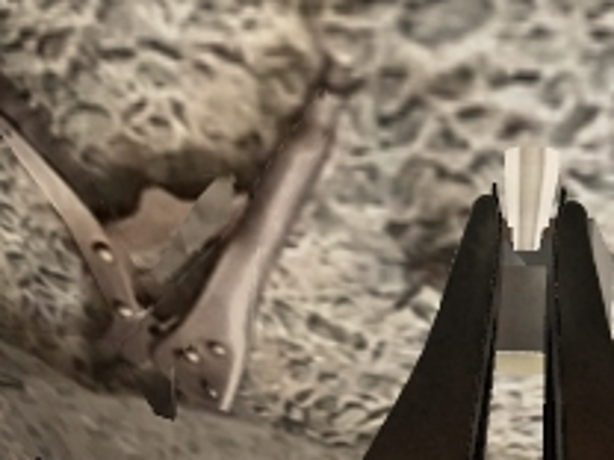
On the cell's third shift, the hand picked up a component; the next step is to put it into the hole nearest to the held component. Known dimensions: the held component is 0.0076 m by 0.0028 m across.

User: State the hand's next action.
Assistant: Tilt the component's rear end 13° left and 6° up in the image, pivoting on its leading end. Turn it 2° clockwise, as seen from its rear end. Shift the component 1.6 mm down in the image. Then slide it straight in.
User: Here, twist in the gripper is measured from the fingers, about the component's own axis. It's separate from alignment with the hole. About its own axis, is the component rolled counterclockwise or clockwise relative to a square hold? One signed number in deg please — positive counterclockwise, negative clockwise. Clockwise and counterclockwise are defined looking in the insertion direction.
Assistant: 1
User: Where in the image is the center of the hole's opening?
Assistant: x=527, y=251
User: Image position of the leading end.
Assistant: x=526, y=244
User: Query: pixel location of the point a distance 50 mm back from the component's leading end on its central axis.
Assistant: x=530, y=185
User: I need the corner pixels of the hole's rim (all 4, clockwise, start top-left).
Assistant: x=504, y=237, x=554, y=237, x=552, y=266, x=501, y=266
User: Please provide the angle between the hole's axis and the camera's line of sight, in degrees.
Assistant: 20°
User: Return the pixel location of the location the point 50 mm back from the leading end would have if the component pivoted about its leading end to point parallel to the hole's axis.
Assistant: x=460, y=158
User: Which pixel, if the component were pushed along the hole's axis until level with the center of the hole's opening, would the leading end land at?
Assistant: x=526, y=245
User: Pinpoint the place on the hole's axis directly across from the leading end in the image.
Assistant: x=527, y=250
